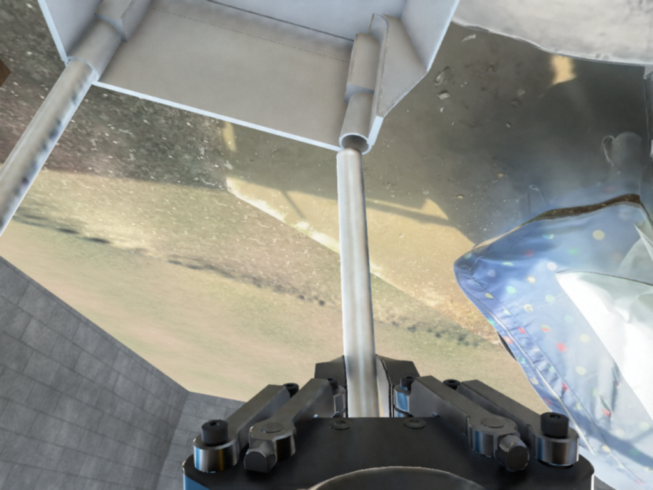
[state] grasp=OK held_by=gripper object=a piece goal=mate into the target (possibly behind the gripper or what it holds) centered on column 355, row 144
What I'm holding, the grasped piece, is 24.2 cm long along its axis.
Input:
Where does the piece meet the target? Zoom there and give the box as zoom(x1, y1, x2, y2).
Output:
zoom(300, 100, 450, 250)
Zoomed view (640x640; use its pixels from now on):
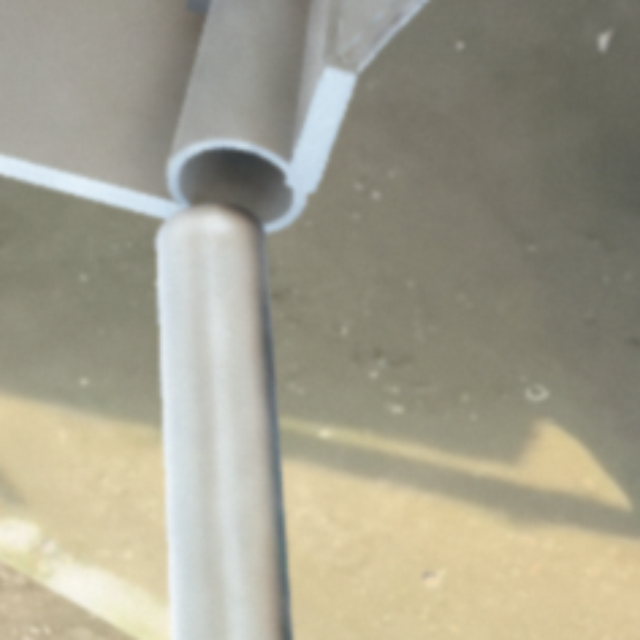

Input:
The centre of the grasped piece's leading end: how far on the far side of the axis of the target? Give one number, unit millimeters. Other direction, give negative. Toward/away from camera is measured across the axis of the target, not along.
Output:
5.9

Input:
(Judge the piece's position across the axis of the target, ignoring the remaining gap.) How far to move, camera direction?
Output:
5.9 mm toward the camera.

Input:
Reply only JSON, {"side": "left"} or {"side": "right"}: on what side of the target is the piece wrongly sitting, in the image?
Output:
{"side": "left"}

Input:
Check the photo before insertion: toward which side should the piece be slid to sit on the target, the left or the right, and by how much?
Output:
The right, 1.6 mm
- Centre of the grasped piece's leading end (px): [211, 237]
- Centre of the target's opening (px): [235, 188]
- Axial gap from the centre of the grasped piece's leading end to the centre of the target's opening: 3.9 mm
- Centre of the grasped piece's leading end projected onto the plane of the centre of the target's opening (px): [216, 214]
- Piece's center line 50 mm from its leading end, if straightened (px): [130, 563]
